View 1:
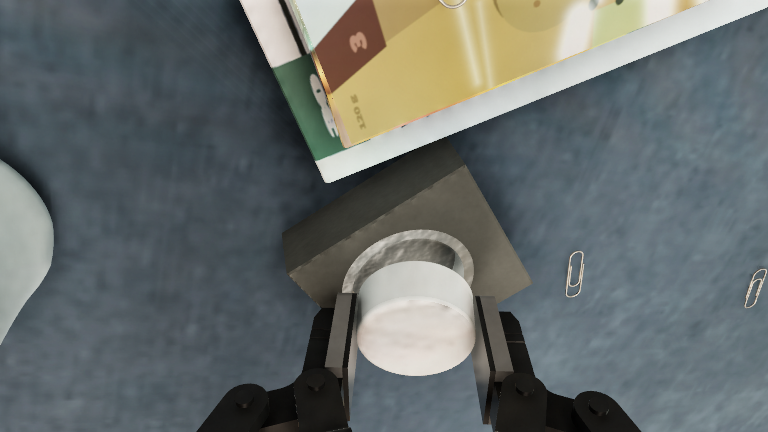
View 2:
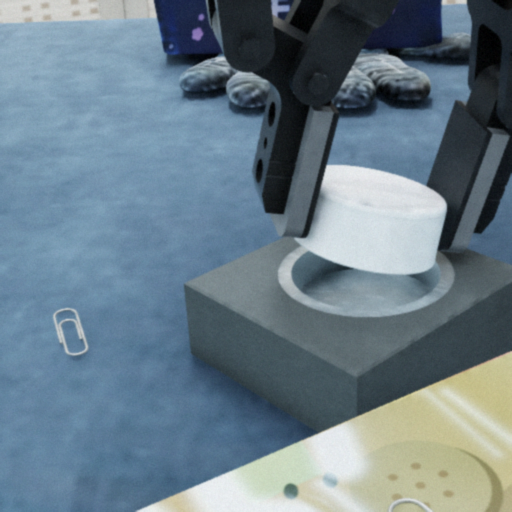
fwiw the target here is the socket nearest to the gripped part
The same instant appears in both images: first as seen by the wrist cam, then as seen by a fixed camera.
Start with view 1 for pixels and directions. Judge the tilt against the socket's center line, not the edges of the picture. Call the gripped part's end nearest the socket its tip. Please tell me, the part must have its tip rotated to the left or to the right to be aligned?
To the left.

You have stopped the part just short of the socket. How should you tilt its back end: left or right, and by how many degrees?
Right, 15°

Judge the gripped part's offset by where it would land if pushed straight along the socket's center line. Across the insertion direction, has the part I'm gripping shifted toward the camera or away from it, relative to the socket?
It has shifted away from the camera.
